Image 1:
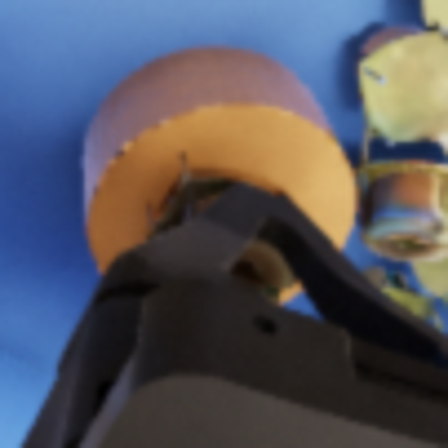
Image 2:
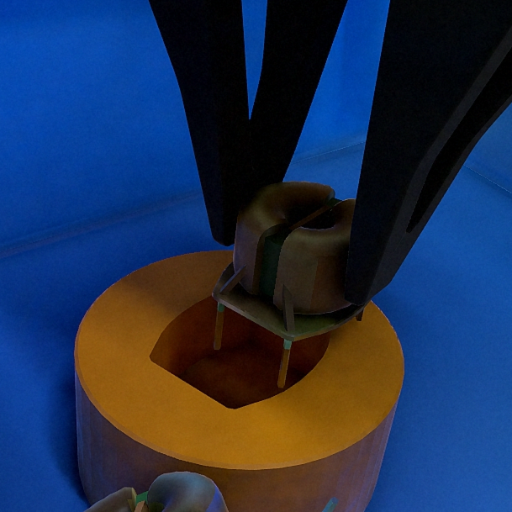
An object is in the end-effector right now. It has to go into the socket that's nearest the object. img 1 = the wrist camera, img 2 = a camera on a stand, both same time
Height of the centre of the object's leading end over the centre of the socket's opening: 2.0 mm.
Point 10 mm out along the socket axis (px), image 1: (232, 250)
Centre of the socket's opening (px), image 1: (224, 224)
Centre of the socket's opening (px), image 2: (245, 340)
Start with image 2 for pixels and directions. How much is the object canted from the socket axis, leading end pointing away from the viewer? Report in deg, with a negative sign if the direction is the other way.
-1.0
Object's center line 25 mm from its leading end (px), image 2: (308, 229)
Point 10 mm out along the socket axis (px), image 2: (250, 301)
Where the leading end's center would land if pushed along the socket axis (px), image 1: (217, 195)
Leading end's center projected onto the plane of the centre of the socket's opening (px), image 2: (289, 340)
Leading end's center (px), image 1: (218, 200)
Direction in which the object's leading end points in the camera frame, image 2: [-0.17, 0.84, 0.52]
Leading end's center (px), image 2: (291, 333)
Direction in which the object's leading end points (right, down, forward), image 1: [-0.16, -0.43, 0.89]
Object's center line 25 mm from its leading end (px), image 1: (235, 269)
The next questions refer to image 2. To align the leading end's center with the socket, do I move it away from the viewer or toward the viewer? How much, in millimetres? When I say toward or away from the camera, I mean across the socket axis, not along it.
Toward, 1.5 mm
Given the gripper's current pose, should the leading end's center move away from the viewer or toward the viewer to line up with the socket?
Toward
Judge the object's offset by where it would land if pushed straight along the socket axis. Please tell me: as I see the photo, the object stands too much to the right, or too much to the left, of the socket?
Too much to the right
